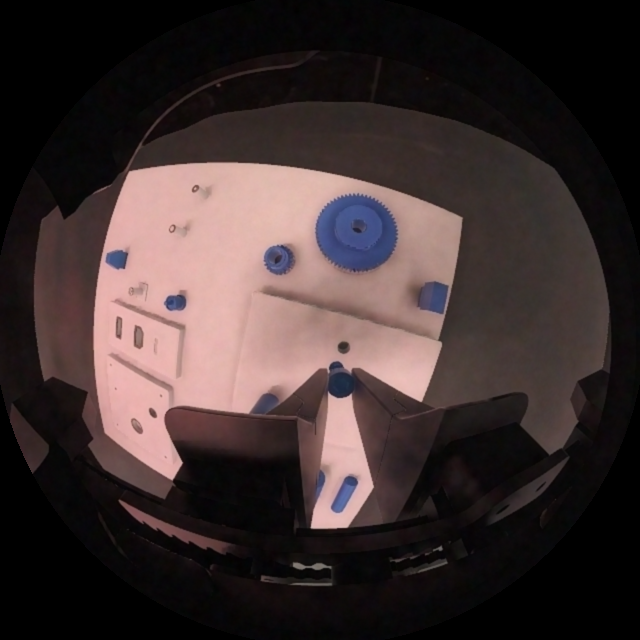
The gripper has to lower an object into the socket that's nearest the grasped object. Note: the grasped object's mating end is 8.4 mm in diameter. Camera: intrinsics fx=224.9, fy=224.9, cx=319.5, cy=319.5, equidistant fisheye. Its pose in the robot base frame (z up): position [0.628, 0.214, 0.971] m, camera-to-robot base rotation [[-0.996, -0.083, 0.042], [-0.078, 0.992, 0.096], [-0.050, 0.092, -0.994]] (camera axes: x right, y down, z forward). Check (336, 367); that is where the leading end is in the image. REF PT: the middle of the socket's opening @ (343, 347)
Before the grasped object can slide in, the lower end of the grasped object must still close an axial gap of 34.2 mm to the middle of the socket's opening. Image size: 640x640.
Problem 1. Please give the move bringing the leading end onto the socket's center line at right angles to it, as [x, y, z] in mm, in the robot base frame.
[-5.8, -4.8, 0.0]
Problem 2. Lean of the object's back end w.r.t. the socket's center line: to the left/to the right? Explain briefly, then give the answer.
Leading end at (336, 367)
20 mm back along its center line: (339, 379)
If it were straight, that would be at (336, 380)
The difference has a component of 2.7 px to the right
At about 2.06 px/mm, that's 2.7 / 2.06 = 1.3 mm
Its back end leans asin(1.3 / 20) = 4° that way, so its leading end points to the left
Answer: Right
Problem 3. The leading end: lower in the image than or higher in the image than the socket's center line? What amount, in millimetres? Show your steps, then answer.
Leading end at (336, 367), socket at (343, 347)
Gap along the axis ≈ 34.2 mm
Pushed straight in, it lands at (335, 353)
Its miss has a component of 5.9 px toward the bottom of the picture
Scale that way ≈ 1.36 px/mm
Offset = 5.9 / 1.36 = 4.3 mm
Answer: Lower, 4.3 mm
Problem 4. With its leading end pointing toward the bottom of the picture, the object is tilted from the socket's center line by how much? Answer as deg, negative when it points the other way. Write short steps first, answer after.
Leading end at (336, 367)
20 mm back along its center line: (339, 379)
If it were straight, that would be at (336, 380)
The difference has a component of 0.3 px toward the top of the picture
At about 1.91 px/mm, that's 0.3 / 1.91 = 0.2 mm
Its back end leans asin(0.2 / 20) = 1° that way, so its leading end points toward the bottom of the picture
Answer: 1
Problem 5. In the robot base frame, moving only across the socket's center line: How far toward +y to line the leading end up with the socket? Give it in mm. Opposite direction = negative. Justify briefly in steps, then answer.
Move to the right ≈ 6.1 mm, along [-1.00, -0.08, 0.00]
Move toward the bottom of the picture ≈ -4.4 mm, along [-0.08, 1.00, 0.00]
y: 6.1 × -0.08 + -4.4 × 1.0 = -4.9 mm
Answer: -4.9
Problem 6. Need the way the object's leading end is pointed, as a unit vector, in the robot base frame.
[0.06, 0.01, -1.00]
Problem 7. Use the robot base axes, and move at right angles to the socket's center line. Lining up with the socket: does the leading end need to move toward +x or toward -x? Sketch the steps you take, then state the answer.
Move to the right ≈ 6.1 mm, along [-1.00, -0.08, 0.00]
Move toward the bottom of the picture ≈ -4.4 mm, along [-0.08, 1.00, 0.00]
x: 6.1 × -1.0 + -4.4 × -0.08 = -5.7 mm
Answer: -x
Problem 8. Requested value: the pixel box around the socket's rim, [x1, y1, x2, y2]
[337, 341, 350, 353]
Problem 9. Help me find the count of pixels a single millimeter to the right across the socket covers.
1.4
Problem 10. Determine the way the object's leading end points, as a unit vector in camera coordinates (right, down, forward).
[-0.01, -0.08, 1.00]
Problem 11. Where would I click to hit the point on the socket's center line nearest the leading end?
(347, 360)
